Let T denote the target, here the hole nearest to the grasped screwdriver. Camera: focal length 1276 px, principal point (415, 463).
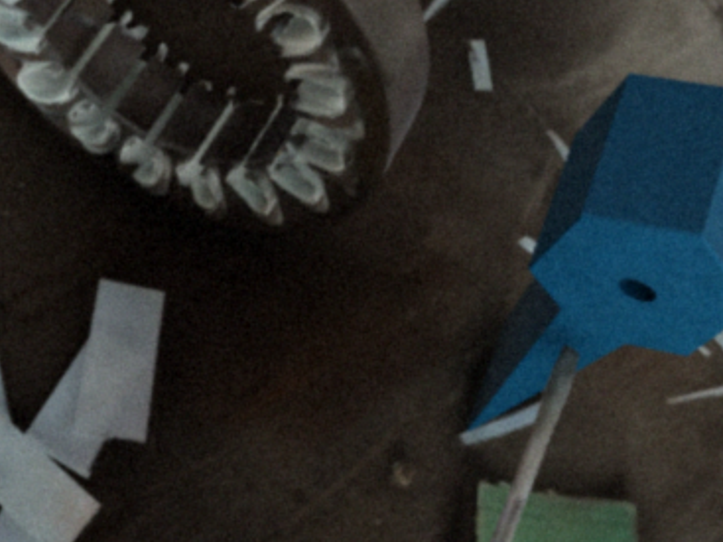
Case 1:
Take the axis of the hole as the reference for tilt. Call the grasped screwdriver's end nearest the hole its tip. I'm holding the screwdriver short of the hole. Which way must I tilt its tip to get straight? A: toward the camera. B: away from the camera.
A
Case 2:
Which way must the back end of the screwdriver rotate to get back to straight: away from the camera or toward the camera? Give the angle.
Away from the camera, 5°
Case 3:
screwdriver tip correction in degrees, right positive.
-2
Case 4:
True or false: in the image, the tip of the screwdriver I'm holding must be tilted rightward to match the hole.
False
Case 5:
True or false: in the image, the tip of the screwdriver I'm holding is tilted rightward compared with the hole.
True
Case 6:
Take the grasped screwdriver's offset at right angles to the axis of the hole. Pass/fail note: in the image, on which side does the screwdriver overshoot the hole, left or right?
Left
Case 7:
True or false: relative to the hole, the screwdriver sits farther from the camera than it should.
True
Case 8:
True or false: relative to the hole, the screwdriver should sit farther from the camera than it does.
False
